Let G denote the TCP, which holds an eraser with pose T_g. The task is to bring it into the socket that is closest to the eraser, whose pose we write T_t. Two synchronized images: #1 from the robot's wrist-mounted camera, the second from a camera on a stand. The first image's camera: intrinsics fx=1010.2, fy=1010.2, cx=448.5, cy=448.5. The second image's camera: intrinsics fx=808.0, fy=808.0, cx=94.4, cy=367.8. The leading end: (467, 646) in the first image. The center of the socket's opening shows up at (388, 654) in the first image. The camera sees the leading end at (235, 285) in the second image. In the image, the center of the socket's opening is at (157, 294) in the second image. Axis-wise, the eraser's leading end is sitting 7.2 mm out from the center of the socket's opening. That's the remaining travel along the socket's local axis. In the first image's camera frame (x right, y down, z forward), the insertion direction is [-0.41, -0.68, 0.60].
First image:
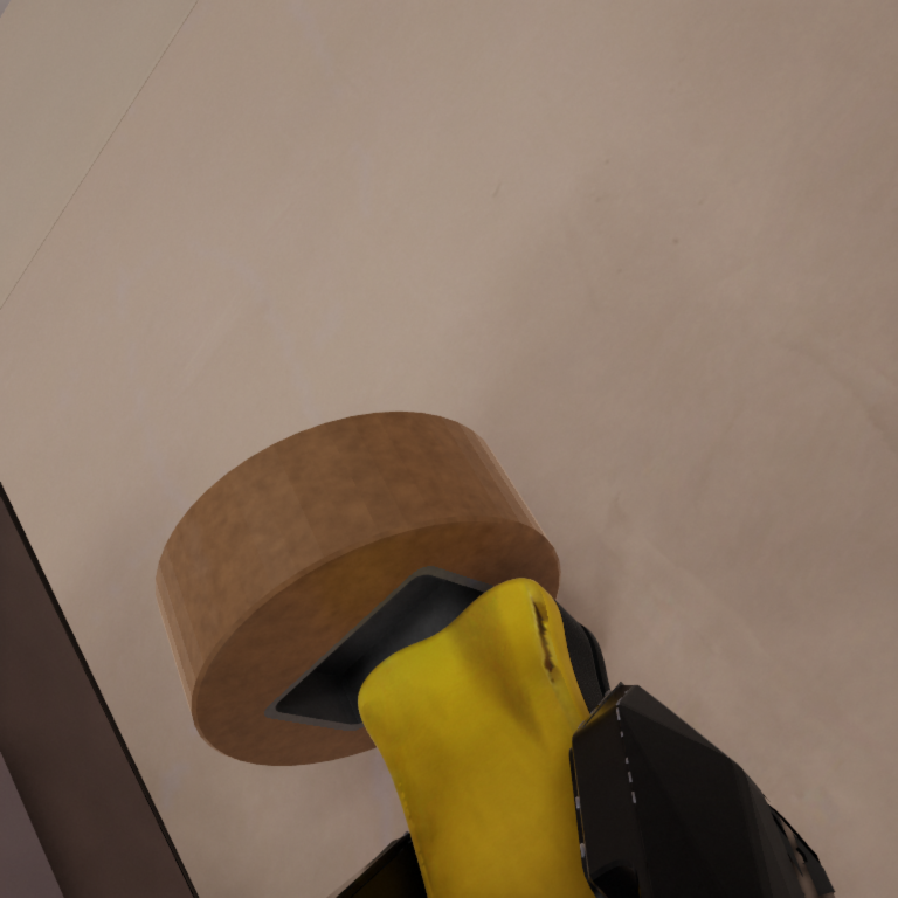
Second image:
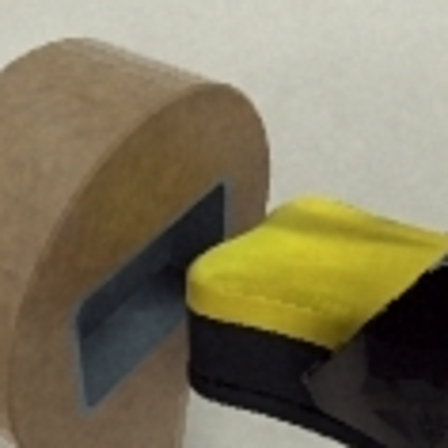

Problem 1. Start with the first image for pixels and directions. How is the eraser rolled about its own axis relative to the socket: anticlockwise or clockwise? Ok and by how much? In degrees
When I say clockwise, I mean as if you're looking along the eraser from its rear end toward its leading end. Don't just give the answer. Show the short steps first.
Across its leading end, its midline runs from (394, 695) to (543, 596)
Matched to the socket, that would run from (404, 701) to (534, 589)
So it's rolled about 11° clockwise
Final answer: 11° clockwise

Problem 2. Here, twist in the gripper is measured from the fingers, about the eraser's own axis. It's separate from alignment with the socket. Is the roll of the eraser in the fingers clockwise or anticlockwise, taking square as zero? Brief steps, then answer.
Across its leading end, its midline runs from (394, 695) to (543, 596)
Square in the fingers, that would run from (396, 697) to (541, 594)
So it's rolled about 3° clockwise
Final answer: Clockwise

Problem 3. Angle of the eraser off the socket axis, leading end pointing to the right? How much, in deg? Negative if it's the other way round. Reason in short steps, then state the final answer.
Leading end at (467, 646)
30 mm back along its center line: (528, 800)
If it were straight, that would be at (550, 804)
The difference has a component of 19.1 px to the left
At about 6.64 px/mm, that's 19.1 / 6.64 = 2.9 mm
Its rear end leans asin(2.9 / 30) = 6° that way, so its leading end points to the right
Final answer: 6

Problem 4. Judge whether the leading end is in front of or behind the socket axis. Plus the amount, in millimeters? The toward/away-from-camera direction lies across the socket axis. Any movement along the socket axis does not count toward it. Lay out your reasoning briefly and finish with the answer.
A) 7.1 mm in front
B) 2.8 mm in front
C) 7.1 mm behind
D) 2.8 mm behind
The first image: leading end at (467, 646), socket at (388, 654)
The second image: leading end at (235, 285), socket at (157, 294)
Let g be the gap along the axis, d the offset away from the first image's camera, and s the offset to the right in the first image
s ≈ 12.8 mm
In the first image it looks 4.8 mm out along the axis: 0.88 g + 0.48 d - 0.02 s = 4.8
In the second image it looks -7.6 mm across the axis (down is positive): 0.92 d - 0.39 s = -7.6
Solving: g = 7.3 mm, d = -2.8 mm
Final answer: B

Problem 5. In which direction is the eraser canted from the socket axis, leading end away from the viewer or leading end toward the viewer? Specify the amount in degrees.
9° away

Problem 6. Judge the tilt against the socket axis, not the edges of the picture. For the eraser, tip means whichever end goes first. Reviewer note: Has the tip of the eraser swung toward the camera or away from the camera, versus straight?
The tip has swung 9° away from the camera.

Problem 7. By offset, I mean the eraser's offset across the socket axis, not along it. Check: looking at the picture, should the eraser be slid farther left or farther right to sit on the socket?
Farther left

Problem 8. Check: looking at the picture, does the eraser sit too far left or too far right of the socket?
Too far right
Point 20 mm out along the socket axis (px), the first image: (434, 752)
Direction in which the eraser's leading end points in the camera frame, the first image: [-0.29, -0.62, 0.73]
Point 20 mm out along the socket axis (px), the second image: (259, 348)
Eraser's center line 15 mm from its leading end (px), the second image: (312, 310)
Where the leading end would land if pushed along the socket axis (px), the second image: (201, 269)
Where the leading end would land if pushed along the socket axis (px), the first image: (450, 613)

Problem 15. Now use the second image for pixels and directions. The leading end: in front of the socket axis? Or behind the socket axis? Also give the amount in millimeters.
10.9 mm behind

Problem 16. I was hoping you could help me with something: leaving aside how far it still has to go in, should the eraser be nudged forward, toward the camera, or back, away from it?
forward
